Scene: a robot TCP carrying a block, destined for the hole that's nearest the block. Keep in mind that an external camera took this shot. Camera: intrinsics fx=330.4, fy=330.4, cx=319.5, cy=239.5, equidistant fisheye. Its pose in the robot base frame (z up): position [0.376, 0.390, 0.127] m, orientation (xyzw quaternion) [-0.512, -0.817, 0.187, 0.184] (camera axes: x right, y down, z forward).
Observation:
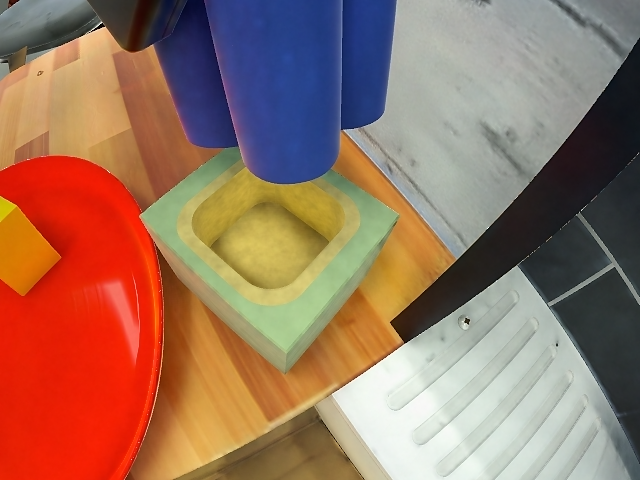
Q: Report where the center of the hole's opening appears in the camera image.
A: [268, 216]
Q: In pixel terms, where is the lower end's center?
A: [284, 113]
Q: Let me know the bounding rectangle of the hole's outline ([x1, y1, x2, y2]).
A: [179, 151, 356, 303]
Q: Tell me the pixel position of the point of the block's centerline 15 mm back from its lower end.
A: [277, 49]
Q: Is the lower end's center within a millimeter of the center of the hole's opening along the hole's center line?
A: No
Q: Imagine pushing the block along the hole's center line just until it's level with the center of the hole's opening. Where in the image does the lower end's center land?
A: [281, 207]
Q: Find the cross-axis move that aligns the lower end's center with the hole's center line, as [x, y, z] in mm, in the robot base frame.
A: [4.6, -1.9, 0.0]
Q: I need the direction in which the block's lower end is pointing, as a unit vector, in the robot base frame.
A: [-0.01, 0.14, -0.99]
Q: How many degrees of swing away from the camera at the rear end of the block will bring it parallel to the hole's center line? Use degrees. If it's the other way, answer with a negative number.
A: -4
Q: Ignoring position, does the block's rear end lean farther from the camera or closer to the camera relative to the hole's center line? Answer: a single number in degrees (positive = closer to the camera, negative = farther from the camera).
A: -4
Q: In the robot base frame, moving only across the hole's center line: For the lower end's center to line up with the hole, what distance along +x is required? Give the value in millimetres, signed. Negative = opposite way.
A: 4.6
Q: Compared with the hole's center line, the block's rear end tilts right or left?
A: Left
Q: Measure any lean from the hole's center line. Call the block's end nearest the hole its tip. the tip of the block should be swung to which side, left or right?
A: left
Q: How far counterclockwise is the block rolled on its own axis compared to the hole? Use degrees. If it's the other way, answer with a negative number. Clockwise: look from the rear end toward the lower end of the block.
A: 3
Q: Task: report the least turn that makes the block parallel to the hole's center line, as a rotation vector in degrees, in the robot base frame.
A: [-8, 0, 0]
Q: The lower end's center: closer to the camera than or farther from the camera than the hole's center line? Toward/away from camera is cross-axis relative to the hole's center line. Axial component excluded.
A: Farther
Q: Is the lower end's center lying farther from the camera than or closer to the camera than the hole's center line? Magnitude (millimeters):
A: 3.1 mm farther
